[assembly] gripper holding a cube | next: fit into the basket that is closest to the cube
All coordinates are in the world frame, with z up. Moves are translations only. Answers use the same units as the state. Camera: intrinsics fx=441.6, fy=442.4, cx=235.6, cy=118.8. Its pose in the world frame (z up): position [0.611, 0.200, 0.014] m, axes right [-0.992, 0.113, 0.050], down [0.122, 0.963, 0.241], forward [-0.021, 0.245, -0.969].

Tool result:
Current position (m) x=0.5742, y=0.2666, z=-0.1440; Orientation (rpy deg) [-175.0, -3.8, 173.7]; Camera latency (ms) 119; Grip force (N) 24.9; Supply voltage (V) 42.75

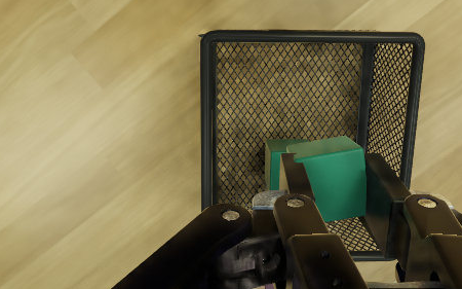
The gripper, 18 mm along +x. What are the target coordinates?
x=0.5922, y=0.2666, z=-0.1440
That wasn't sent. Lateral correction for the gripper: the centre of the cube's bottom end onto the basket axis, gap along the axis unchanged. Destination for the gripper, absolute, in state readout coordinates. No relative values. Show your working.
Now at x=0.5742, y=0.2666, z=-0.1440
Move by x=0.0005, y=0.0007, z=0.0000
x: 0.5742 + 0.0005 = 0.5747
y: 0.2666 + 0.0007 = 0.2673
z: -0.1440 + 0.0000 = -0.1440
Final answer: x=0.5747, y=0.2673, z=-0.1440
